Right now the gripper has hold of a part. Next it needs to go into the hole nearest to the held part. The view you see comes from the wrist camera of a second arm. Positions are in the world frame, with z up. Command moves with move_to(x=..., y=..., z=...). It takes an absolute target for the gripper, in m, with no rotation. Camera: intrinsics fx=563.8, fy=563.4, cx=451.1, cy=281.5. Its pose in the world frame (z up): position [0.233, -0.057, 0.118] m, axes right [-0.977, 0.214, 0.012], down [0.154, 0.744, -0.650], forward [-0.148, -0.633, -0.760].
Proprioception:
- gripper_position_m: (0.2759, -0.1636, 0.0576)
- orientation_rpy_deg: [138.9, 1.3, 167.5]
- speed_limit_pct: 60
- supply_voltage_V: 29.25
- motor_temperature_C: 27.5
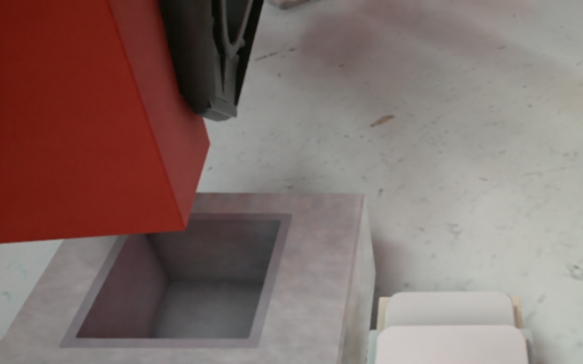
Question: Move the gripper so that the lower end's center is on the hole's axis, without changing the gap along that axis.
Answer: move_to(x=0.2678, y=-0.1571, z=0.0576)

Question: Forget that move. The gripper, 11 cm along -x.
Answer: move_to(x=0.1659, y=-0.1636, z=0.0576)
